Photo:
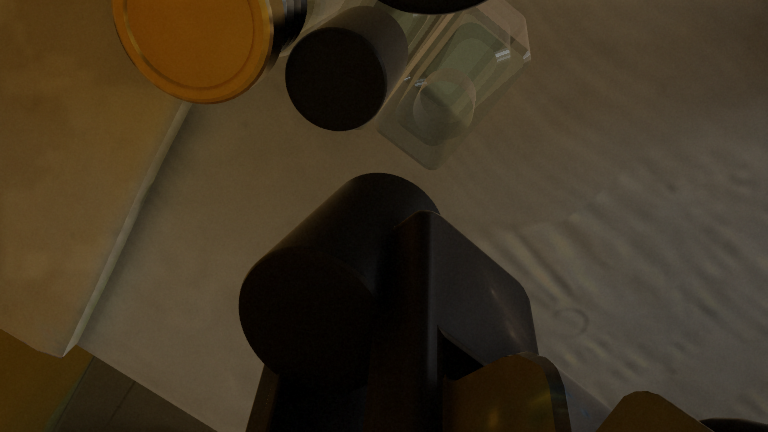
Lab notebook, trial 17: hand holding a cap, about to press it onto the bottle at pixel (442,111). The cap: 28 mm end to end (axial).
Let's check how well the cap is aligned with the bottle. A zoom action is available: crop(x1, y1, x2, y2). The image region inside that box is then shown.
crop(180, 2, 610, 432)
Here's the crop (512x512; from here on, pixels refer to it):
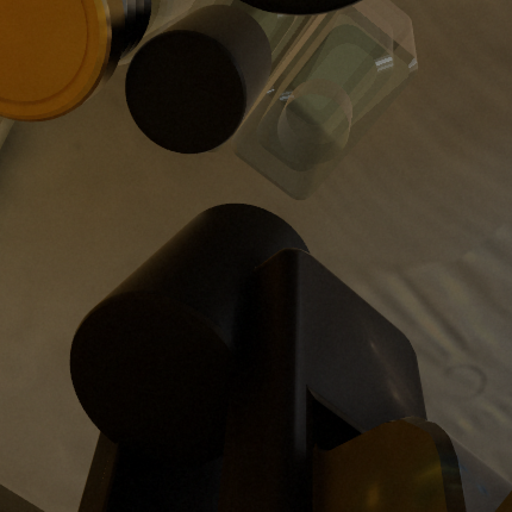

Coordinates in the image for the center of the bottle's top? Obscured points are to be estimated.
(313, 129)

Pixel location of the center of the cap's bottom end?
(242, 274)

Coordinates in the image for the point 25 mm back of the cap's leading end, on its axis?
(165, 374)

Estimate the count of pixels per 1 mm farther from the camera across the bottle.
5.6

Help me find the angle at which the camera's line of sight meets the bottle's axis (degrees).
18°

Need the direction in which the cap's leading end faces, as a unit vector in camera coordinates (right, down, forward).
[0.31, -0.37, 0.88]

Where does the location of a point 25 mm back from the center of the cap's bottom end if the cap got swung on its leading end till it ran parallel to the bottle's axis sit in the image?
(197, 392)

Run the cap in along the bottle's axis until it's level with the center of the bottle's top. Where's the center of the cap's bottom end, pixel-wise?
(284, 165)

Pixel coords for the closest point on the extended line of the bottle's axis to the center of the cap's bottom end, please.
(280, 228)

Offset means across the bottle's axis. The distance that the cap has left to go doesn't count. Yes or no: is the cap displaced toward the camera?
No

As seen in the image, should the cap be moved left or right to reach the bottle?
Right

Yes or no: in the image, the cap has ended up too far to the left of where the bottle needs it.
Yes

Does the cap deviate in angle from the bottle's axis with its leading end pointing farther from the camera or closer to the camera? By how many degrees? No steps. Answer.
farther, 1°

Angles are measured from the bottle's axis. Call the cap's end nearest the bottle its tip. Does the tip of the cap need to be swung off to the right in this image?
No.

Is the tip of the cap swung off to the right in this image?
Yes.

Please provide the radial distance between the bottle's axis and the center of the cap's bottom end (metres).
0.008 m
